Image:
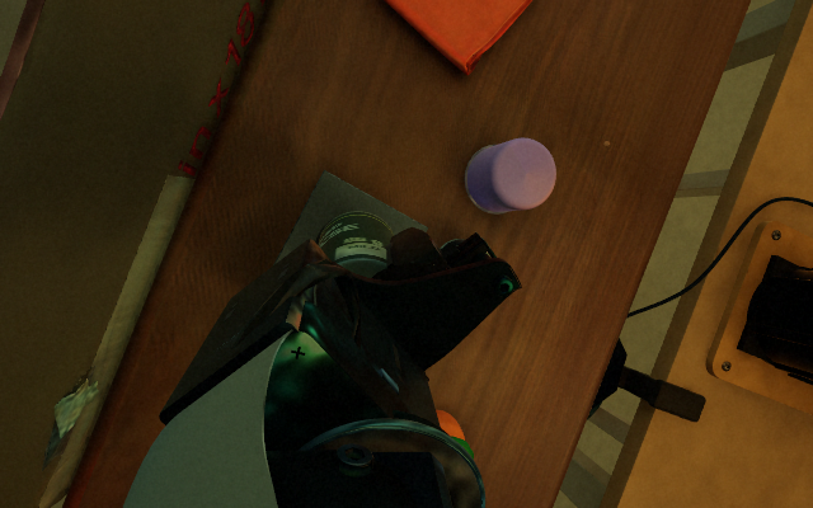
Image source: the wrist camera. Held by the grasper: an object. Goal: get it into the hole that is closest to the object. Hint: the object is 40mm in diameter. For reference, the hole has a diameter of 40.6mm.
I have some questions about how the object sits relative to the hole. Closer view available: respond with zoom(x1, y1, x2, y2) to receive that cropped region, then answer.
zoom(260, 170, 410, 320)
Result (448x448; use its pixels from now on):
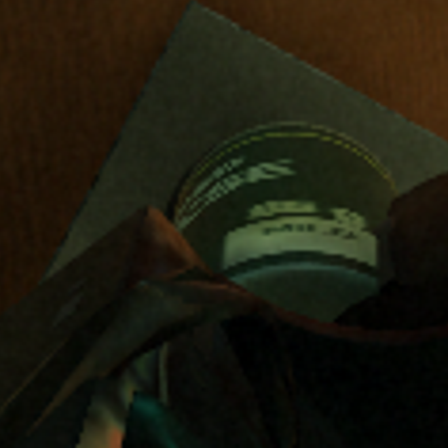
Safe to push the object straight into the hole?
Not yet. Swing the object's rear end 6 deg right and 14 deg up in the image, pivoting on its leading end. Move the object 1 mm left and 2 mm down in the image. Then push it straight in.
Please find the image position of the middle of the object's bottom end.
[291, 235]
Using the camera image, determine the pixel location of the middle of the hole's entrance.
[272, 239]
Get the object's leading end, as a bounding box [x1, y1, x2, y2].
[173, 121, 406, 343]
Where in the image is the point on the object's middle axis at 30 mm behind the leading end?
[294, 294]
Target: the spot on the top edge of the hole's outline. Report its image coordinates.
[271, 130]
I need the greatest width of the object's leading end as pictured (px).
234 px
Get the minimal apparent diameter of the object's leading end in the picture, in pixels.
221 px
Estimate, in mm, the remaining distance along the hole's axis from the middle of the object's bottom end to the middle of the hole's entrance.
Can't tell exactly when looking along the axis: probably 9 to 36 mm. A look from the side would help.
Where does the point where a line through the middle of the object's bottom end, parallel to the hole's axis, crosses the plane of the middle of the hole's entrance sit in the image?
[276, 228]
